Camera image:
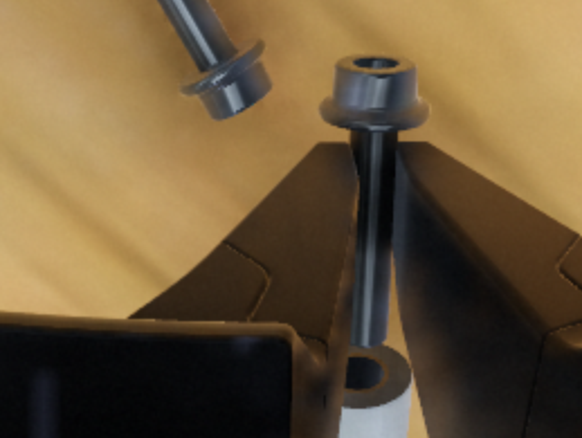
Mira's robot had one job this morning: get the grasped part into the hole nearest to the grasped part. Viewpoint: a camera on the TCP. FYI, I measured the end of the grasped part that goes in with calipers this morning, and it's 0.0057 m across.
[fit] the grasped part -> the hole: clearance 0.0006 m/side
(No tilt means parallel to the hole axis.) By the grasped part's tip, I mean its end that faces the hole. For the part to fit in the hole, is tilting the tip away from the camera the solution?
Yes
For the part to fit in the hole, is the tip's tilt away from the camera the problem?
No
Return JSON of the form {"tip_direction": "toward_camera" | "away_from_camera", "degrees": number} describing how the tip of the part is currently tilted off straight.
{"tip_direction": "toward_camera", "degrees": 6.7}
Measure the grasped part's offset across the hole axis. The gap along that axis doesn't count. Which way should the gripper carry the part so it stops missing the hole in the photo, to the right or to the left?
It should carry it to the left.
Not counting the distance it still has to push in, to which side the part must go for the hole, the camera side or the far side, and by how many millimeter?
To the camera side, 1 mm.
